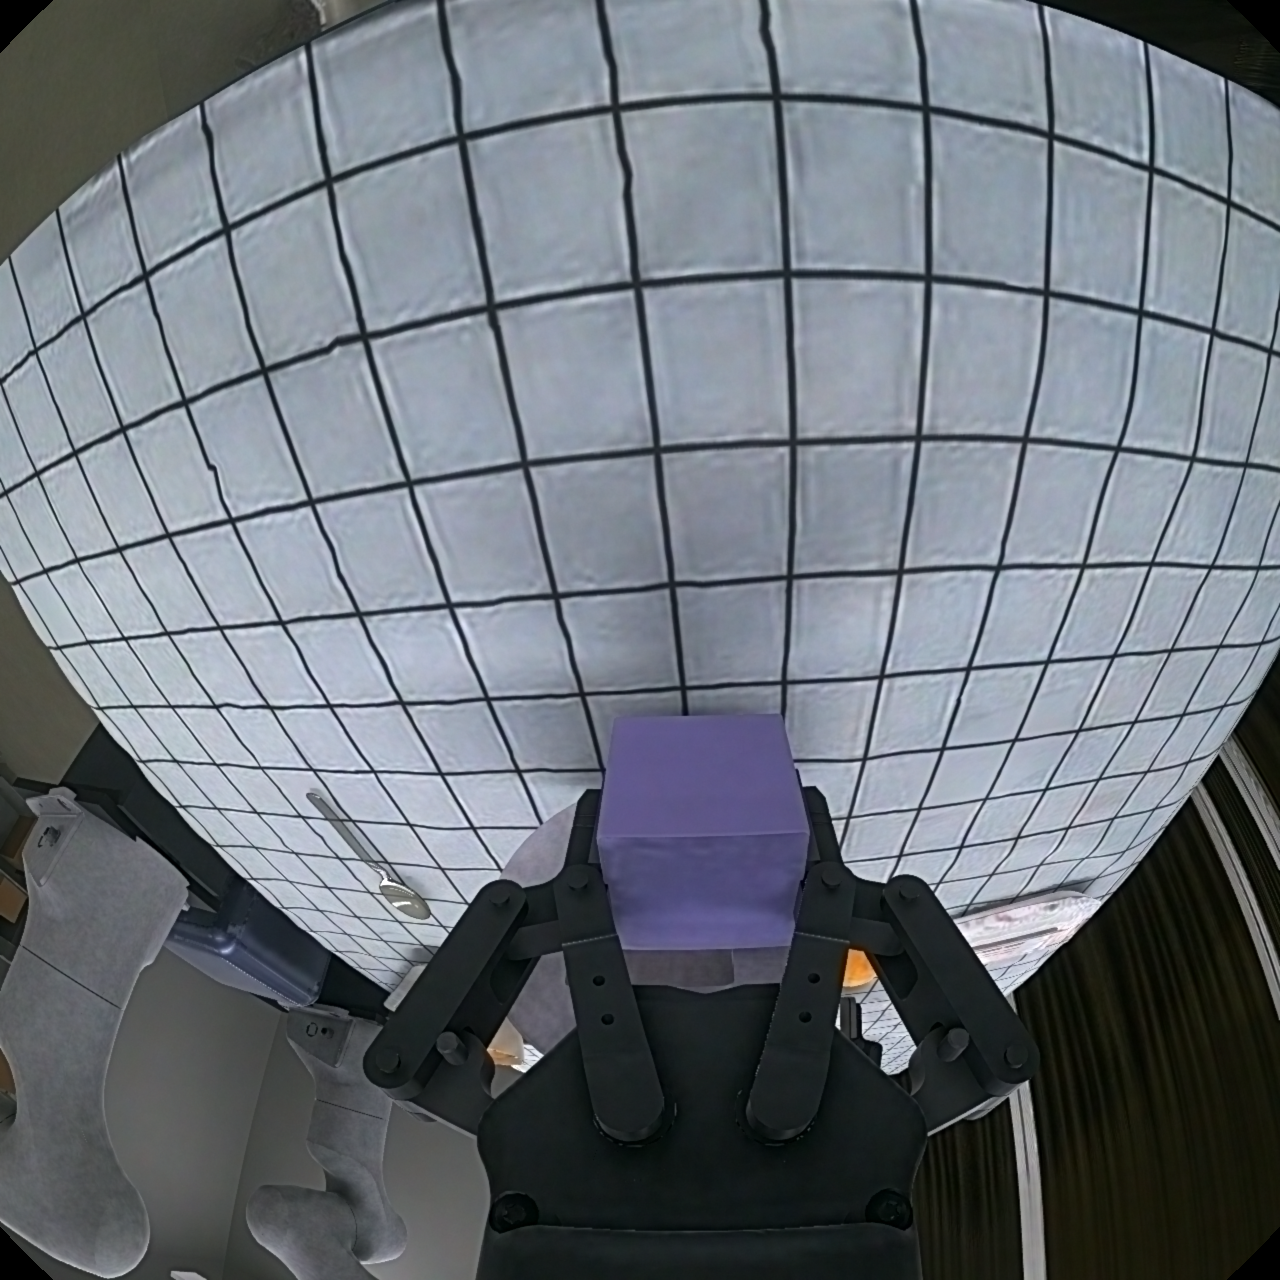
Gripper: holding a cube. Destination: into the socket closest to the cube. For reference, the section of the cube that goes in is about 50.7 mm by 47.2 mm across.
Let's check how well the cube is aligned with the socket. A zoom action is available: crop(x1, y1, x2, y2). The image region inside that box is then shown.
crop(420, 640, 900, 1120)
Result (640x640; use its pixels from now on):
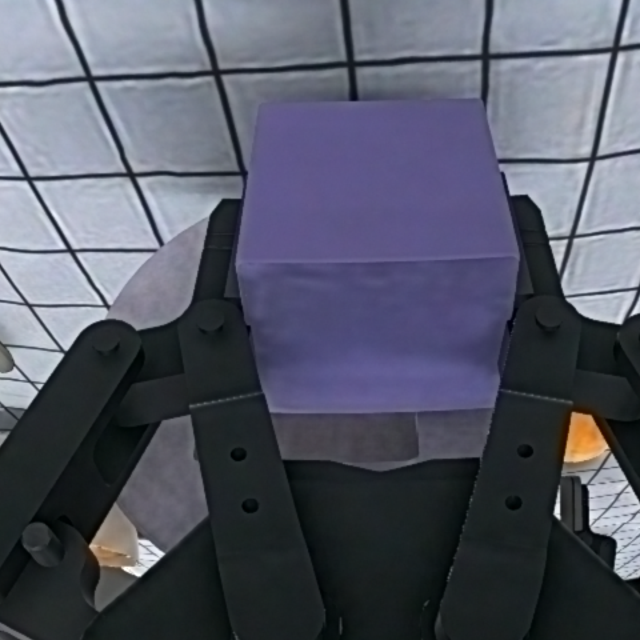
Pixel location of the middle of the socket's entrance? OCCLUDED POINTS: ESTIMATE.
x=307, y=370
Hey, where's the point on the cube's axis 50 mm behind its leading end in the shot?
x=379, y=169
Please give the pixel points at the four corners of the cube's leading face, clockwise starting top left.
x=274, y=259, x=474, y=255, x=498, y=409, x=258, y=414
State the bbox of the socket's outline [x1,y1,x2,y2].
[192, 280, 418, 460]
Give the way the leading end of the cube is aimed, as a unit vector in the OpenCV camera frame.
[0.06, 0.88, 0.47]
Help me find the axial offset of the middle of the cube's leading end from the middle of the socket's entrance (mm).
15.7 mm
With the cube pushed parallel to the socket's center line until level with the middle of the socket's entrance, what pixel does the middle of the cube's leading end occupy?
x=379, y=358
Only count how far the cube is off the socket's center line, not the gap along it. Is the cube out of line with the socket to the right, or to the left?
right
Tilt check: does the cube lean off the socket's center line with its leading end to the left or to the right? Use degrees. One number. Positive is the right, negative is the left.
-5.6
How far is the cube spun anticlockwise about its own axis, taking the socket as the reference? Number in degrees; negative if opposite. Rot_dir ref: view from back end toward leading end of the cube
0.5
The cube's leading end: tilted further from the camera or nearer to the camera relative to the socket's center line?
nearer
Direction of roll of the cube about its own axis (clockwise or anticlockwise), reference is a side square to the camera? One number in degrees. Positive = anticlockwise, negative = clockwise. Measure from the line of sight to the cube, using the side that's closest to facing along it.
2.3
